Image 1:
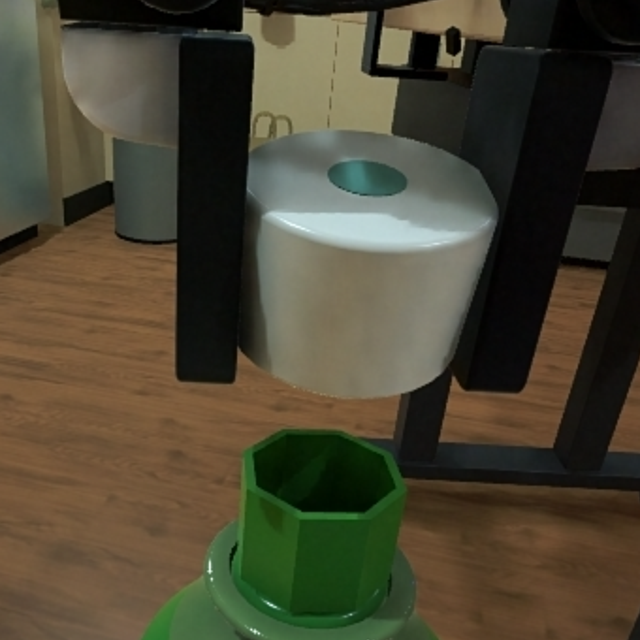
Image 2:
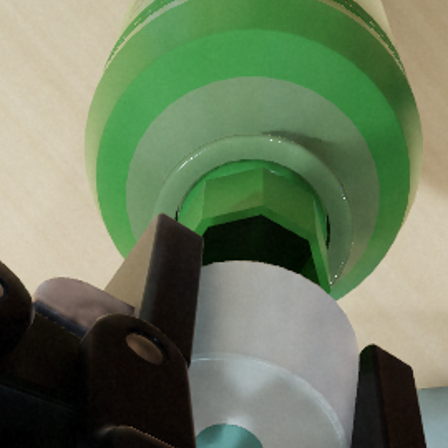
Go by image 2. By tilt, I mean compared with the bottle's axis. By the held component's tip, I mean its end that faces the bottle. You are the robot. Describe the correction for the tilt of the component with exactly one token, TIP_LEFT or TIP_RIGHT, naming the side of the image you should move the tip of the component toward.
TIP_LEFT

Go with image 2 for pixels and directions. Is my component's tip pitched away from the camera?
No.
